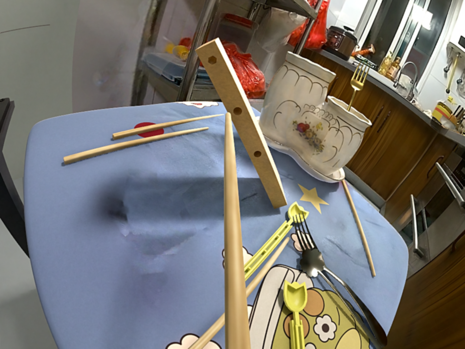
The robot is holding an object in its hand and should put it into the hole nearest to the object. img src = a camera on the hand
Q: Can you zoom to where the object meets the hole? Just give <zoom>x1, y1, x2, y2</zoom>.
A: <zoom>190, 60, 290, 160</zoom>
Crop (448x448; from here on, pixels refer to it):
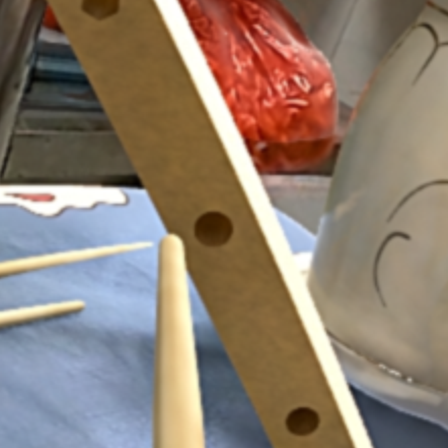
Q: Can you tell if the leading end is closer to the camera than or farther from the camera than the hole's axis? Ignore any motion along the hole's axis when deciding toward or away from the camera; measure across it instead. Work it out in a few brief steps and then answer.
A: Leading end at (170, 242), hole at (213, 229)
Gap along the axis ≈ 16.1 mm
Pushed straight in, it lands at (170, 207)
Its miss has a component of 23.9 px closer to the camera
Scale that way ≈ 5.13 px/mm
Offset = 23.9 / 5.13 = 4.7 mm
=> closer
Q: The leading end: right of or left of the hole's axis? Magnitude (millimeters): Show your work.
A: Leading end at (170, 242), hole at (213, 229)
Gap along the axis ≈ 16.1 mm
Pushed straight in, it lands at (170, 207)
Its miss has a component of 41.6 px left
Scale that way ≈ 5.58 px/mm
Offset = 41.6 / 5.58 = 7.5 mm
=> left, 7.5 mm
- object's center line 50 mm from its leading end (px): (177, 411)
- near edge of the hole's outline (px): (212, 211)
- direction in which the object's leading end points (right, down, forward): [-0.03, -0.64, 0.77]
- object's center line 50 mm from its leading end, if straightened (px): (171, 408)
